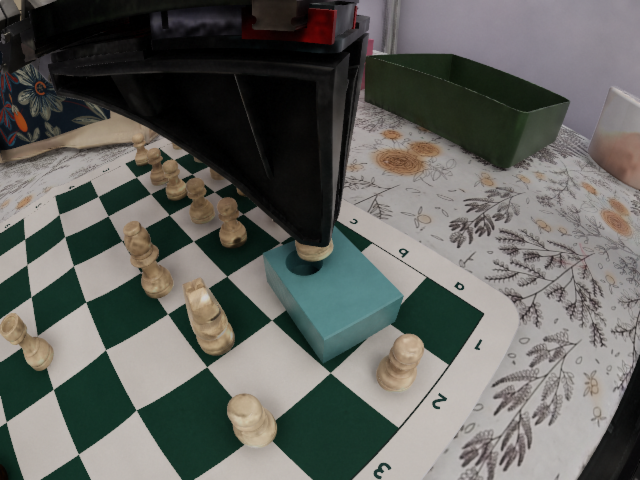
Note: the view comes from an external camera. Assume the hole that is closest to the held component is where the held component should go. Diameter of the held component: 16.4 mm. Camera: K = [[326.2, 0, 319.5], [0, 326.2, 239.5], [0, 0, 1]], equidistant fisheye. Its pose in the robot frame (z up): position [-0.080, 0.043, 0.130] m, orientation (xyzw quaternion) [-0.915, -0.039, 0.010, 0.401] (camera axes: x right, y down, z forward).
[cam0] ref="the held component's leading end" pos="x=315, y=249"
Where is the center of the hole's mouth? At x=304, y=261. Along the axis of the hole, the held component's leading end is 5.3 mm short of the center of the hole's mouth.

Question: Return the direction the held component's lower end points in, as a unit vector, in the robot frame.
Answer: [0.18, -0.01, -0.98]
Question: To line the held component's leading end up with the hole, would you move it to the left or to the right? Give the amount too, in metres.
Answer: 0.0050 m left
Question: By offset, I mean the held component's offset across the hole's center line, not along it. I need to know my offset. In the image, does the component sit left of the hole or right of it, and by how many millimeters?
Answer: Right of it, 5.0 mm
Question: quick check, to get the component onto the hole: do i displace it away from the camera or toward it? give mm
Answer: toward the camera, 2.5 mm
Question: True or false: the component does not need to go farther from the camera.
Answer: True
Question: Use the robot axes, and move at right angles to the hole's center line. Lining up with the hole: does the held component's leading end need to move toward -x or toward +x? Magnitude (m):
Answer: 0.0047 m -x
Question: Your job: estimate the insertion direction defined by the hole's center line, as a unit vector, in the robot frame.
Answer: [0.00, 0.00, -1.00]
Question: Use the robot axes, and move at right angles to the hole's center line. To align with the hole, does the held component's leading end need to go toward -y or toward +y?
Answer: -y
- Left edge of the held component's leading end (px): x=297, y=251
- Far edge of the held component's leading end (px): x=315, y=237
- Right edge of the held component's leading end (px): x=333, y=246
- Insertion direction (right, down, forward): [-0.01, 0.74, 0.68]
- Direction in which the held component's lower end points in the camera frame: [0.16, 0.74, 0.65]
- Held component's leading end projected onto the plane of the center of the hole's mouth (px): x=315, y=257
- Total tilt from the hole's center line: 10°
